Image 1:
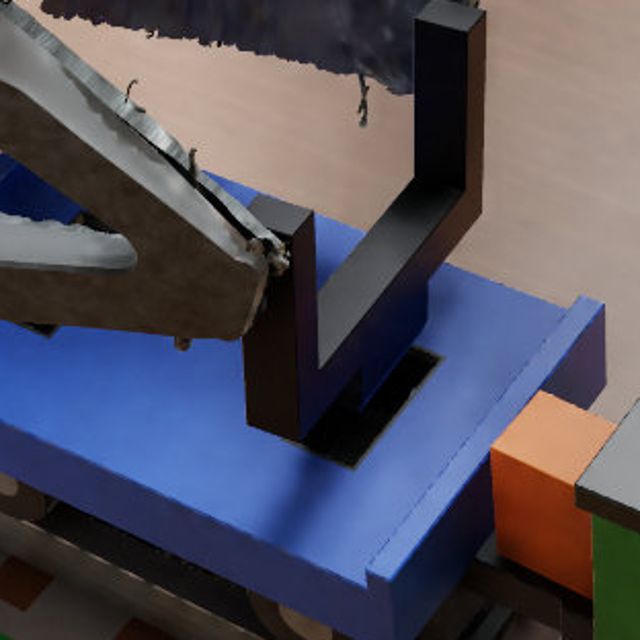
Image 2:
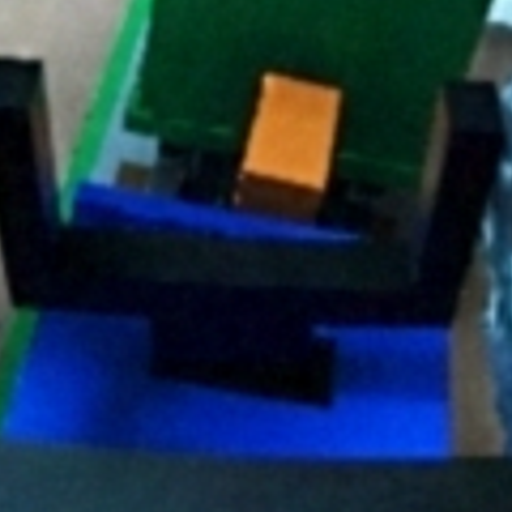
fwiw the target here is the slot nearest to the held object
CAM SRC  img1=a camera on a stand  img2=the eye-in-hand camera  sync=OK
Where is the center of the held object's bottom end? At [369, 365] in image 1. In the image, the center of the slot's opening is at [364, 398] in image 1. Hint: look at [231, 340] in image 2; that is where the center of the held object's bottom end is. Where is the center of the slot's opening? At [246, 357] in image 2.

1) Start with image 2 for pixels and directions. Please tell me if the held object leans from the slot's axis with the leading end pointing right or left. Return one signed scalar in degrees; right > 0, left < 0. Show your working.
Leading end at [231, 340]
30 mm back along its center line: [237, 182]
If it were straight, that would be at [271, 187]
The difference has a component of 34.6 px left
At about 9.15 px/mm, that's 34.6 / 9.15 = 3.8 mm
Its rear end leans asin(3.8 / 30) = 7° that way, so its leading end points right
So: 7

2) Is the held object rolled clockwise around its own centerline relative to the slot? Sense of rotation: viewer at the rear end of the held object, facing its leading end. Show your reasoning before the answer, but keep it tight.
Across its leading end, its midline runs from [156, 335] to [306, 343]
Matched to the slot, that would run from [157, 330] to [305, 348]
So it's rolled about 5° counterclockwise
So: no

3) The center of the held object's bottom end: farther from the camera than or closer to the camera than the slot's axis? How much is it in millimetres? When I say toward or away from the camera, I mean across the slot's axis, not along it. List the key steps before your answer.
Image 2: leading end at [231, 340], slot at [246, 357]
Image 1: leading end at [369, 365], slot at [364, 398]
Let g be the gap along the axis, d the offset away from image 2's camera, and s the offset to the right in image 2
s ≈ -2.5 mm
In image 2 it looks 1.7 mm out along the axis: 0.57 g + 0.82 d + 0.01 s = 1.7
In image 1 it looks 4.3 mm out along the axis: 0.67 g - 0.5 d - 0.54 s = 4.3
Solving: g = 3.9 mm, d = -0.6 mm
So: closer, 0.6 mm

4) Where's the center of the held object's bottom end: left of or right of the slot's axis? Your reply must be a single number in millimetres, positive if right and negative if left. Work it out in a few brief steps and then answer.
Leading end at [231, 340], slot at [246, 357]
Gap along the axis ≈ 3.9 mm
Pushed straight in, it lands at [226, 356]
Its miss has a component of 19.2 px left
Scale that way ≈ 7.59 px/mm
Offset = 19.2 / 7.59 = 2.5 mm
So: -2.5
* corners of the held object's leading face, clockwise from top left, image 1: [378, 317], [425, 332], [360, 416], [312, 399]
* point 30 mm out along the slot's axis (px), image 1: [346, 243]
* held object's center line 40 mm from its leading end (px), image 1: [366, 128]
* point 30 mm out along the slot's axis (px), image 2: [288, 212]
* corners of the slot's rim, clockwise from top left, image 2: [171, 312], [329, 343], [324, 402], [158, 371]
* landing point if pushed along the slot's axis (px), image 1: [371, 385]

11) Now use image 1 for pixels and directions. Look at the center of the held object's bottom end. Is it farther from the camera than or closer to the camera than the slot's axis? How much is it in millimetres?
farther, 2.3 mm

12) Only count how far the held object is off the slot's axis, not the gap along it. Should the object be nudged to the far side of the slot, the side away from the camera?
No
